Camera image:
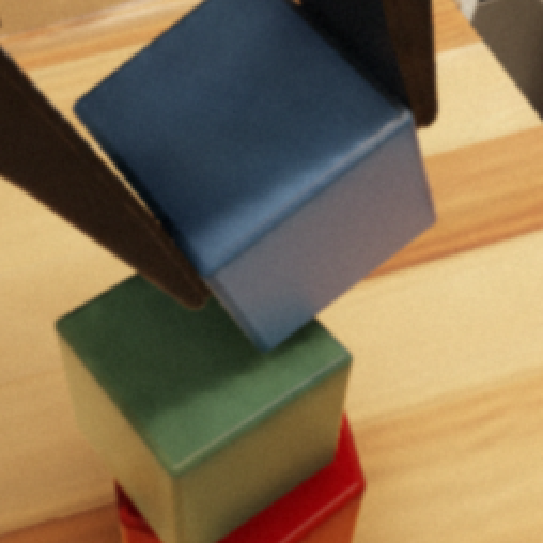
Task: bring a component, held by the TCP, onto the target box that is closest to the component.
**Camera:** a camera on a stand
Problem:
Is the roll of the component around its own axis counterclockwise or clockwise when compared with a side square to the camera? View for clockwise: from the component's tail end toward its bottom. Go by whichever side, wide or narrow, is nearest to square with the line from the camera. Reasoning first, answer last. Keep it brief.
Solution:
Across its bottom, its midline runs from (199, 275) to (368, 145)
Square to the camera, that would run from (189, 259) to (379, 160)
So it's rolled about 12° counterclockwise
Answer: Counterclockwise
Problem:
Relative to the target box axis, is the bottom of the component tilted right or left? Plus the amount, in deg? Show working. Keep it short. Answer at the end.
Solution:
Bottom at (283, 210)
20 mm back along its center line: (245, 139)
If it were straight, that would be at (290, 105)
The difference has a component of 44.5 px left
At about 8.41 px/mm, that's 44.5 / 8.41 = 5.3 mm
Its tail end leans asin(5.3 / 20) = 15° that way, so its bottom points right
Answer: Right, 15 degrees
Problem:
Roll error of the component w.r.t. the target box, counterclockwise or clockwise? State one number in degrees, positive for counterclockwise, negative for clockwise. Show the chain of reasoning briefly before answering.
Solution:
Across its bottom, its midline runs from (199, 275) to (368, 145)
Matched to the target box, that would run from (203, 280) to (363, 141)
So it's rolled about 4° clockwise
Answer: -4
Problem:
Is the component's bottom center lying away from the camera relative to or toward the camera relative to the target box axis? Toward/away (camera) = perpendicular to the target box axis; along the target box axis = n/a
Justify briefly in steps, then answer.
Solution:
Bottom at (283, 210), target box at (200, 336)
Gap along the axis ≈ 6.7 mm
Pushed straight on, it lands at (281, 241)
Its miss has a component of 97.6 px away from the camera
Scale that way ≈ 6.0 px/mm
Offset = 97.6 / 6.0 = 16.3 mm
Answer: Away
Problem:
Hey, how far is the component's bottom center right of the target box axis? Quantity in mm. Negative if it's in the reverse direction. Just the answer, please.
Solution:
10.6
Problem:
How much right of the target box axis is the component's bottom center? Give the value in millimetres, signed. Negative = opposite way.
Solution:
10.6
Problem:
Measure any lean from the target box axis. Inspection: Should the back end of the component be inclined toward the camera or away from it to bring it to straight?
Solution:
The back end should be inclined 14° away from the camera.
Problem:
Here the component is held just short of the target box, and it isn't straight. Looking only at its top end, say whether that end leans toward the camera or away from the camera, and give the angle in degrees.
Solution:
Toward the camera, 14°
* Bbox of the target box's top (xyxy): [48, 216, 358, 478]
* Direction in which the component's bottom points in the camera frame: [0.34, 0.39, 0.85]
